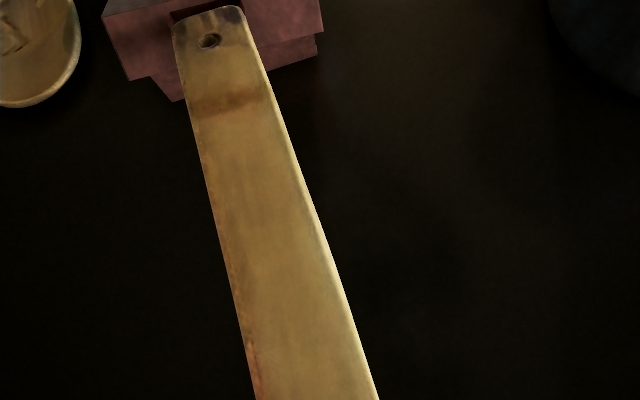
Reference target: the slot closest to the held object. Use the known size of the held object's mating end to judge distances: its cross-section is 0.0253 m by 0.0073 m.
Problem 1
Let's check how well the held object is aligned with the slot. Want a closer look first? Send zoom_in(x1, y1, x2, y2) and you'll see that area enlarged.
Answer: zoom_in(60, 0, 350, 290)
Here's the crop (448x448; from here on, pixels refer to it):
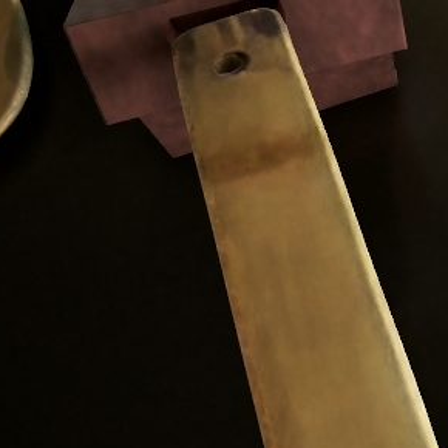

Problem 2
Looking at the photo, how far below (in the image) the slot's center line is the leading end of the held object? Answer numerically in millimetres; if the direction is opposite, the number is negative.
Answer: 0

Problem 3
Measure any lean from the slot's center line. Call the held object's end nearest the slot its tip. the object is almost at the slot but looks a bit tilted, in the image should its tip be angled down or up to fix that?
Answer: its tip should be angled down.

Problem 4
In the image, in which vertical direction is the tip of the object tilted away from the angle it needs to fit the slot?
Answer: Up

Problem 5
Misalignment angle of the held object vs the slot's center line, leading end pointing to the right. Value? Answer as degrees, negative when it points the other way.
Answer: -4

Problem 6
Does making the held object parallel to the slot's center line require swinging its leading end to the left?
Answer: No

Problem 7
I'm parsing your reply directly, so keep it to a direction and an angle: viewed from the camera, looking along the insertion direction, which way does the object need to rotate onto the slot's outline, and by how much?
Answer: clockwise 3°

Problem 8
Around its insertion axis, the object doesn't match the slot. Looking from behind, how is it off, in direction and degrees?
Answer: Counter-clockwise by 3°
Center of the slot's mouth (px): [226, 25]
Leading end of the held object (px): [226, 27]
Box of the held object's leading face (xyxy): [181, 5, 271, 48]
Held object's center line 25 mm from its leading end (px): [247, 97]
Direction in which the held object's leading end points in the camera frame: [-0.29, -0.77, 0.56]
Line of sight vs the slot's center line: 15°

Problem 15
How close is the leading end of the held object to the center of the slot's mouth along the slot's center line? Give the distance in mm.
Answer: Unclear when looking along the axis: roughly 0 to 8 mm. A look from the side would help.
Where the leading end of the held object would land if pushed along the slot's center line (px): [226, 23]
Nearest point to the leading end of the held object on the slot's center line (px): [227, 29]
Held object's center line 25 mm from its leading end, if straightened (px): [233, 62]
